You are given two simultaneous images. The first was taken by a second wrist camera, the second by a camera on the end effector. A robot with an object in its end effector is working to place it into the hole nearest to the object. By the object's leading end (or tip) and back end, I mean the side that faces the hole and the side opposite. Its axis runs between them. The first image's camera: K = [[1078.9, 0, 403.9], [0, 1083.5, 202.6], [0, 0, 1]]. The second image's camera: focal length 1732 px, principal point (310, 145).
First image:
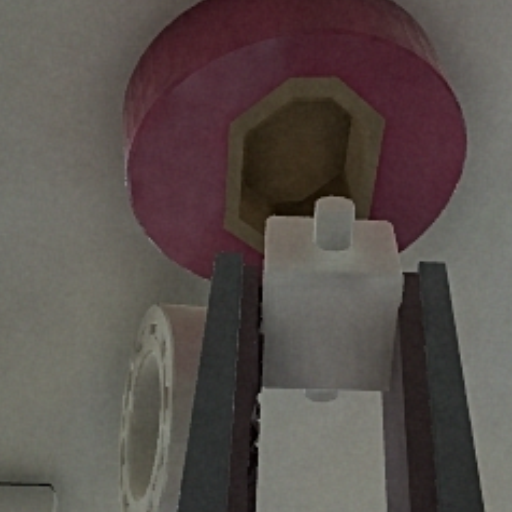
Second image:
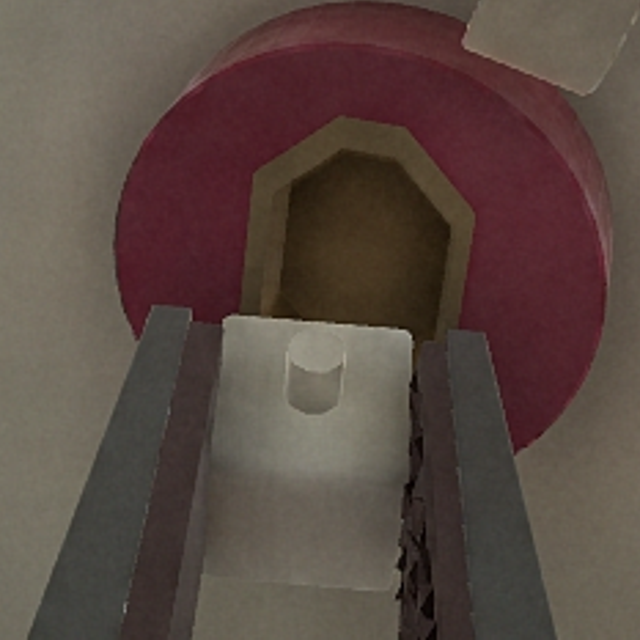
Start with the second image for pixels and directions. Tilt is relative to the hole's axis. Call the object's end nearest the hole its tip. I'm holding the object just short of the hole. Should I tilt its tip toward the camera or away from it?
Away from the camera.

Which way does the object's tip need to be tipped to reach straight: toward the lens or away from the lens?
Away from the lens, by 16°.

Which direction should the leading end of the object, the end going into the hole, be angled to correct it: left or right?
right
